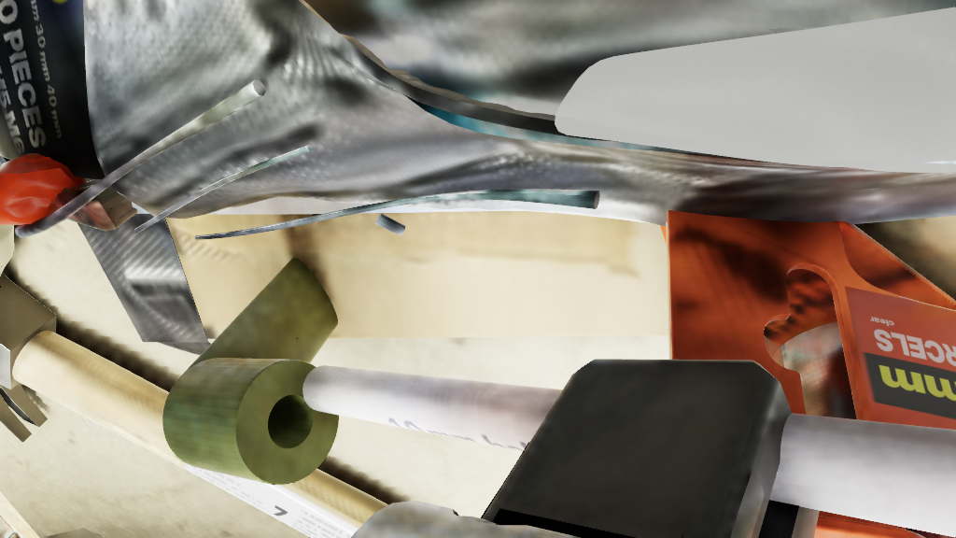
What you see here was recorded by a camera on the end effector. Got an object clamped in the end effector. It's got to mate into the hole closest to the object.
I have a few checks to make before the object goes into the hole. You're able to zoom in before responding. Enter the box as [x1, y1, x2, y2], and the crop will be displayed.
[210, 250, 410, 450]
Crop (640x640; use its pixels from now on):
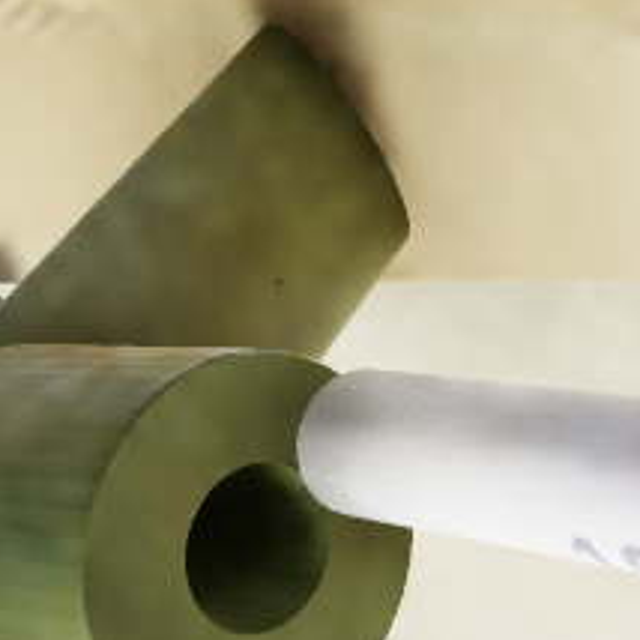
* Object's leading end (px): (357, 440)
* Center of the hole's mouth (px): (259, 548)
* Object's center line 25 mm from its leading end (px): (632, 481)
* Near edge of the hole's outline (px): (186, 543)
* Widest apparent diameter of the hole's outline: 176 px
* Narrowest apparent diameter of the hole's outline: 140 px
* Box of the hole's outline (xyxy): [185, 462, 329, 635]
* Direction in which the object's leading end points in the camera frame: [-0.70, 0.05, 0.71]
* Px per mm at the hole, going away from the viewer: 14.4
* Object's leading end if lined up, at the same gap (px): (340, 558)
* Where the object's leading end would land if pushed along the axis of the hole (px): (276, 435)
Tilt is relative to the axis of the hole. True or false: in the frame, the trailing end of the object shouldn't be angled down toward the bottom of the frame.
True
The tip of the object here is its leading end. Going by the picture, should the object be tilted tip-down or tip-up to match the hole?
tip-down
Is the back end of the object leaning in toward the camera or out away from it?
toward
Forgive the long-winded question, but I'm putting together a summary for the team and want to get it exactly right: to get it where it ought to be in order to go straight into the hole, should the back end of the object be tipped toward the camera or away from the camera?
Away
